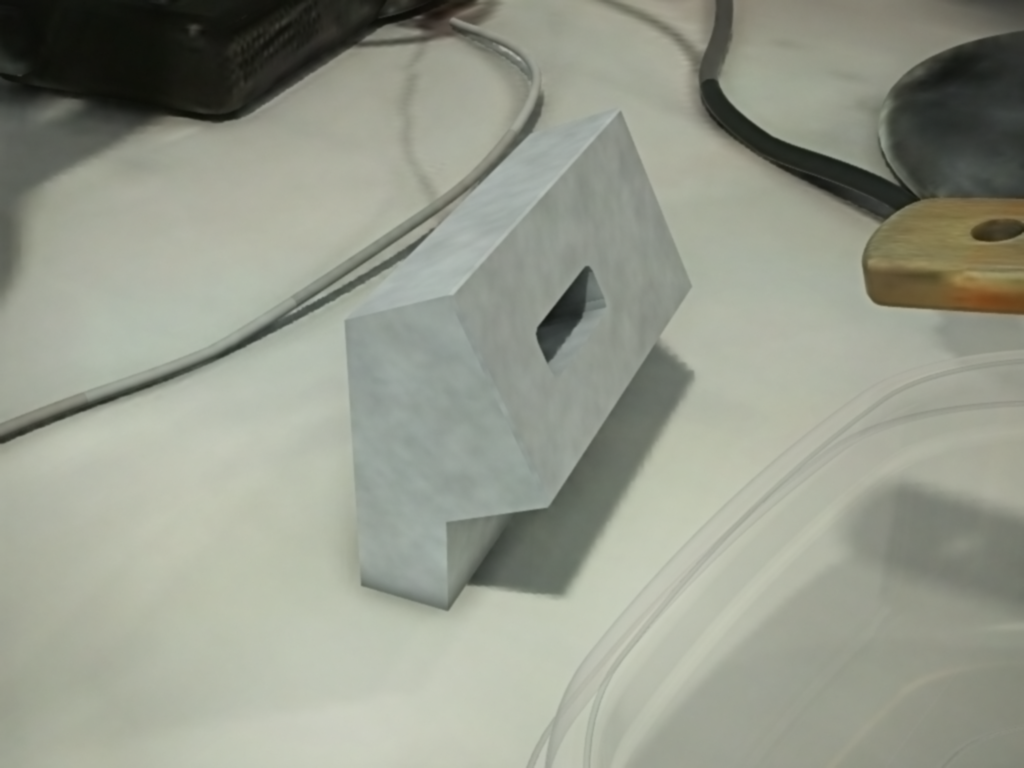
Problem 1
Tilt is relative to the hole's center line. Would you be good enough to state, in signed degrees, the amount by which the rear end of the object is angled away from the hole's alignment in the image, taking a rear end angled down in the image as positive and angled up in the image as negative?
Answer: +14°
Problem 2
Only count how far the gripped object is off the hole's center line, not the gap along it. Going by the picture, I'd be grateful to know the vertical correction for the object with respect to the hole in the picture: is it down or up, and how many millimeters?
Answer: Down, 1 mm
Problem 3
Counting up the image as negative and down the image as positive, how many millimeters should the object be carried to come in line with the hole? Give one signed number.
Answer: +1 mm
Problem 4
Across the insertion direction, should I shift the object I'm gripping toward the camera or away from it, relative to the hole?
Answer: I should shift it away from the camera.
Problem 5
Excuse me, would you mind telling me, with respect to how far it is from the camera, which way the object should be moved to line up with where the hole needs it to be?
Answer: Farther from the camera
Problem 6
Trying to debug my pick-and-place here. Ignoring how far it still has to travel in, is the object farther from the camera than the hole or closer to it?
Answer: Closer
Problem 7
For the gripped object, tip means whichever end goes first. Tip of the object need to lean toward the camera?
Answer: Yes
